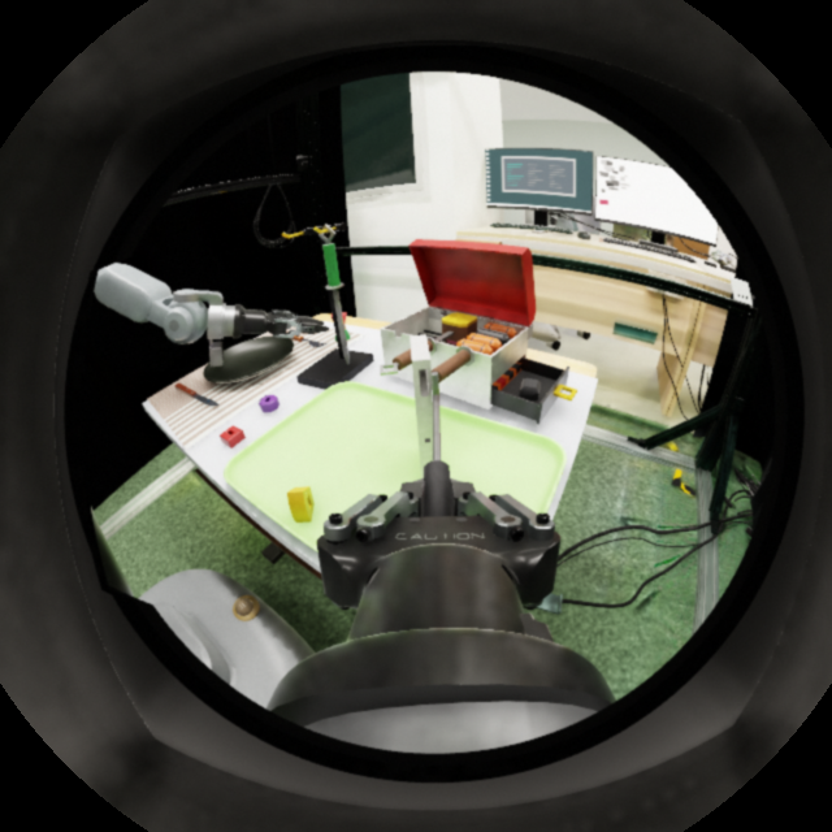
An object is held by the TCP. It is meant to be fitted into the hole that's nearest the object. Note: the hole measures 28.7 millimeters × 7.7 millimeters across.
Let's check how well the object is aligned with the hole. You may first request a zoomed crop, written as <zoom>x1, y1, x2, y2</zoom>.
<zoom>380, 330, 510, 460</zoom>
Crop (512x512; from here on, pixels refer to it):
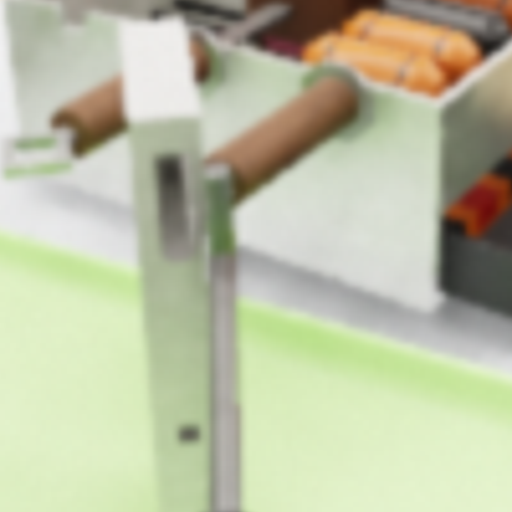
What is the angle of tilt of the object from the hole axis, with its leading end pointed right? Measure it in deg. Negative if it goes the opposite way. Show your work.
Leading end at [220, 211]
50 mm back along its center line: [221, 355]
If it were straight, that would be at [243, 340]
The difference has a component of 23.8 px left
At about 5.07 px/mm, that's 23.8 / 5.07 = 4.7 mm
Its back end leans asin(4.7 / 50) = 5° that way, so its leading end points right
Answer: 5
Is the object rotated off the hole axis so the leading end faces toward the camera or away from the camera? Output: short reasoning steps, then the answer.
Leading end at [220, 211]
50 mm back along its center line: [221, 355]
If it were straight, that would be at [243, 340]
The difference has a component of 12.7 px away from the camera
At about 4.07 px/mm, that's 12.7 / 4.07 = 3.1 mm
Its back end leans asin(3.1 / 50) = 4° that way, so its leading end points toward the camera
Answer: toward
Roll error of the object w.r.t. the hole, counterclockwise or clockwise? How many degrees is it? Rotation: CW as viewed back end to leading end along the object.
counterclockwise, 2°
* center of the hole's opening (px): [175, 209]
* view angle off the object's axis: 35°
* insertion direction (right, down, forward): [-0.04, -0.58, 0.81]
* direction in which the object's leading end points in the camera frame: [0.04, -0.64, 0.77]
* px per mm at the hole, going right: 4.4
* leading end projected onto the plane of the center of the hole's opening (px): [219, 205]
